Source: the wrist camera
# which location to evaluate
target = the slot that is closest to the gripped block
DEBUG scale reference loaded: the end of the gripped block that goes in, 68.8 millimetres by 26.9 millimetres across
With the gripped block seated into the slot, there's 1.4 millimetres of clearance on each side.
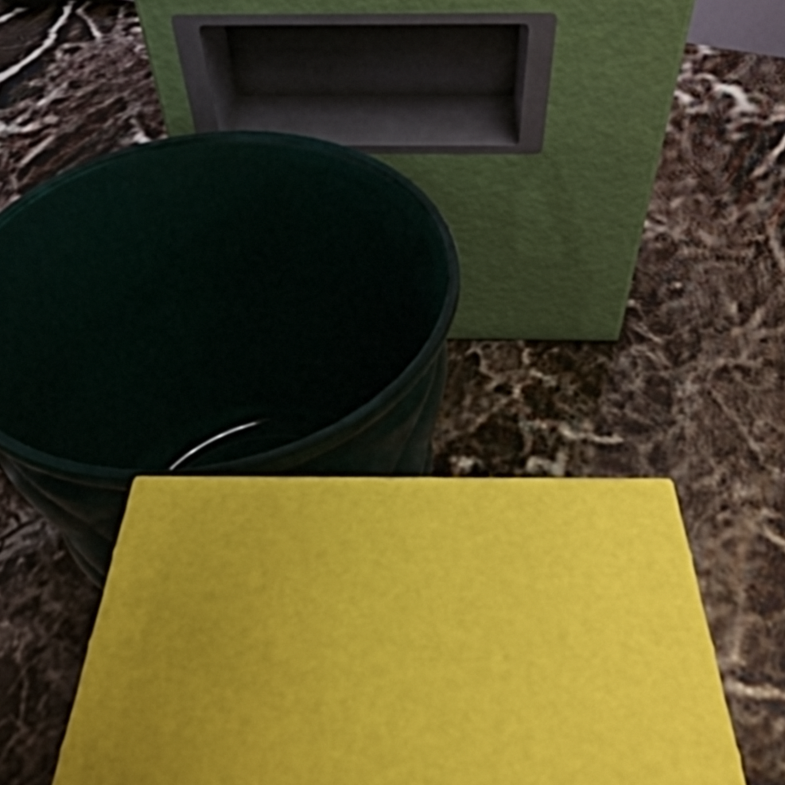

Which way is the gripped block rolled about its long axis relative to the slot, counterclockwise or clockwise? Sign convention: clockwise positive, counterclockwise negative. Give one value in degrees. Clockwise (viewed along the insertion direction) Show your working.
Across its leading end, its midline runs from (153, 529) to (653, 533)
Matched to the slot, that would run from (154, 532) to (653, 531)
So it's rolled about 1° clockwise
Final answer: 1
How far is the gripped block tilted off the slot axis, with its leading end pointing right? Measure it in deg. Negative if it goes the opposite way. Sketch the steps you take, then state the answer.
Leading end at (402, 531)
30 mm back along its center line: (399, 752)
If it were straight, that would be at (392, 752)
The difference has a component of 7.1 px right
At about 8.67 px/mm, that's 7.1 / 8.67 = 0.8 mm
Its back end leans asin(0.8 / 30) = 2° that way, so its leading end points left
Final answer: -2
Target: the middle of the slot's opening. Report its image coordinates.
(365, 88)
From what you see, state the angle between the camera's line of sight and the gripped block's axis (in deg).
57
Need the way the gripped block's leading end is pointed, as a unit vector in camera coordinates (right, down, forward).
[0.01, -0.74, 0.67]
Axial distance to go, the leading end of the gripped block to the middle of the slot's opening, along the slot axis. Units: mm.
118.6 mm
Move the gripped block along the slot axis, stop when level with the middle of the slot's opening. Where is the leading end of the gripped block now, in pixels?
(422, 89)
